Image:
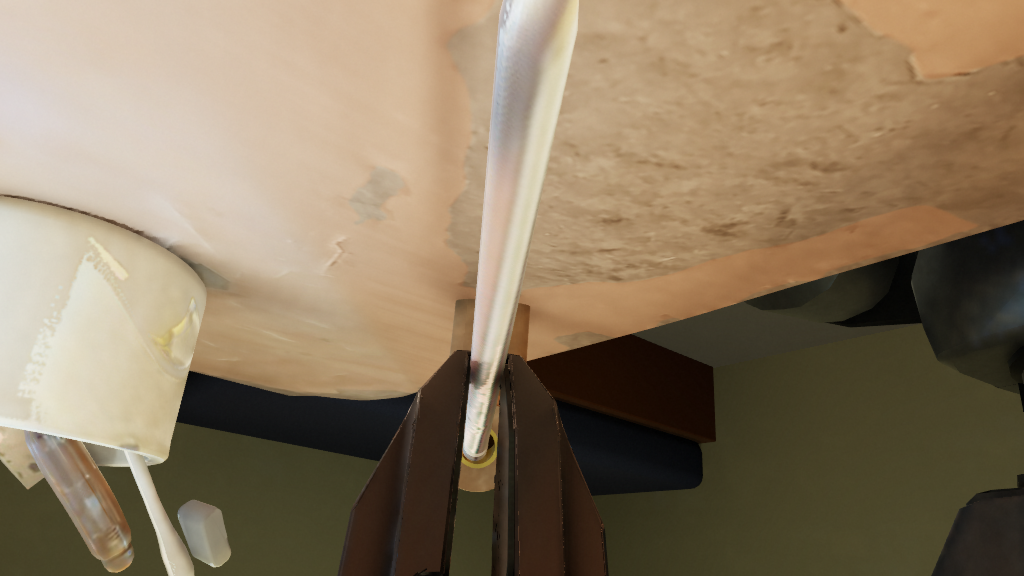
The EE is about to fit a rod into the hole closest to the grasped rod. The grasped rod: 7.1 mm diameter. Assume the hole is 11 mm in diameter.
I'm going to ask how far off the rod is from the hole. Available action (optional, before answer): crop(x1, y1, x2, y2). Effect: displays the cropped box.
crop(410, 410, 550, 550)
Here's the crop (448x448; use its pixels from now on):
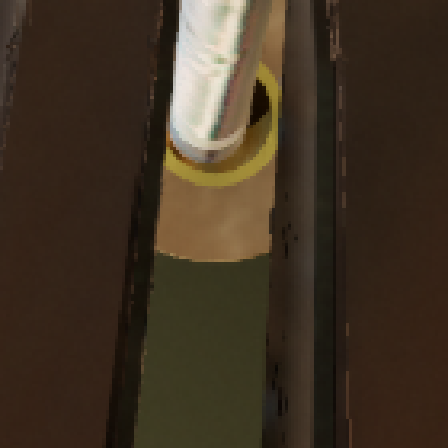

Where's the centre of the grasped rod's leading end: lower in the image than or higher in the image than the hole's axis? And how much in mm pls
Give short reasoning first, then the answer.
Leading end at (207, 123), hole at (215, 115)
Gap along the axis ≈ 13.7 mm
Pushed straight in, it lands at (215, 99)
Its miss has a component of 15.9 px up in the image
Scale that way ≈ 10.37 px/mm
Offset = 15.9 / 10.37 = 1.5 mm
So: higher, 1.5 mm

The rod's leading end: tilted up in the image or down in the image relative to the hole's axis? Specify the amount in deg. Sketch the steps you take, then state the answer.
Leading end at (207, 123)
30 mm back along its center line: (220, 39)
If it were straight, that would be at (187, 189)
The difference has a component of 145.1 px up in the image
At about 12.79 px/mm, that's 145.1 / 12.79 = 11.3 mm
Its rear end leans asin(11.3 / 30) = 22° that way, so its leading end points down in the image
So: down, 22°

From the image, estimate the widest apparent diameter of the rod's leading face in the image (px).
79 px

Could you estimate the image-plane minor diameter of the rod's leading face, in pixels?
78 px

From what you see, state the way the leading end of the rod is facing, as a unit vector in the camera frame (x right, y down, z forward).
[-0.08, 0.43, 0.90]
